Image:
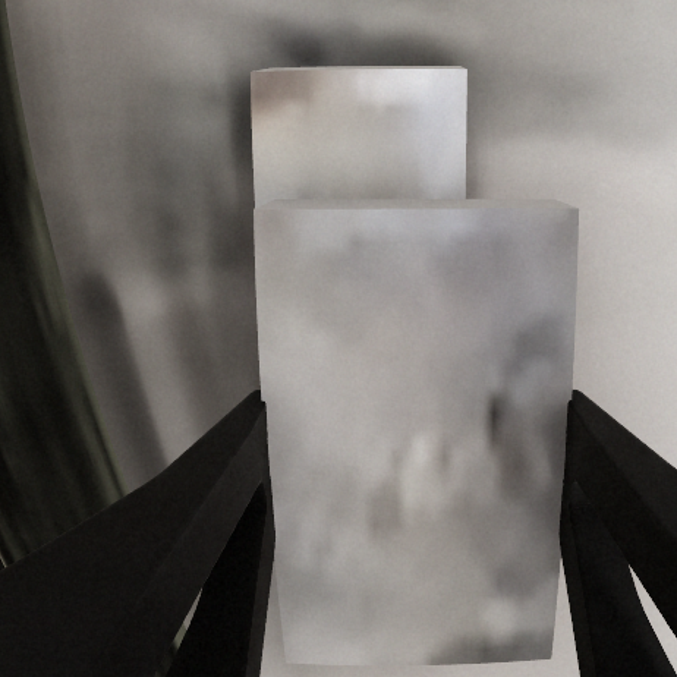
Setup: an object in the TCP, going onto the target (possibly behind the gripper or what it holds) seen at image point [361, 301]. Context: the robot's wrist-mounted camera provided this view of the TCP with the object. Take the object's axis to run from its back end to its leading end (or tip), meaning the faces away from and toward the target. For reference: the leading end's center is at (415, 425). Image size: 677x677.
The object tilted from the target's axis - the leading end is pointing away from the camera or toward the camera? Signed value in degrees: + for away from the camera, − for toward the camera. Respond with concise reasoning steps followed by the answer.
If it were straight, the object would be seen about 29° from end-on
It's seen about 22° from end-on
Its back end leans 29 - 22 = 7° toward the camera, so its leading end points away from the camera
Answer: 7
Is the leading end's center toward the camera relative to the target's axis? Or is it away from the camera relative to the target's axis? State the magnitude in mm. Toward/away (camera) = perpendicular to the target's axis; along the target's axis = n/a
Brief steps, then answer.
Leading end at (415, 425), target at (361, 301)
Gap along the axis ≈ 7.7 mm
Pushed straight on, it lands at (415, 405)
Its miss has a component of 99.9 px away from the camera
Scale that way ≈ 5.22 px/mm
Offset = 99.9 / 5.22 = 19.1 mm
Answer: 19.1 mm away
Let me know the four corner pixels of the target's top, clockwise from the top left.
(248, 69), (469, 67), (461, 492), (275, 491)
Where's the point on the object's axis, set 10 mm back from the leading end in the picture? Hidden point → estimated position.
(416, 449)
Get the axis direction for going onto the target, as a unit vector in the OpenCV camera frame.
[-0.04, -0.23, 0.97]
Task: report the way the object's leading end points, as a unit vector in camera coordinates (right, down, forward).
[-0.04, -0.11, 0.99]
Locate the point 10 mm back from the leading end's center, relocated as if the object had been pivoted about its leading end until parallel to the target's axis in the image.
(416, 456)
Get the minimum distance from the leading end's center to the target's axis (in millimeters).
21.8
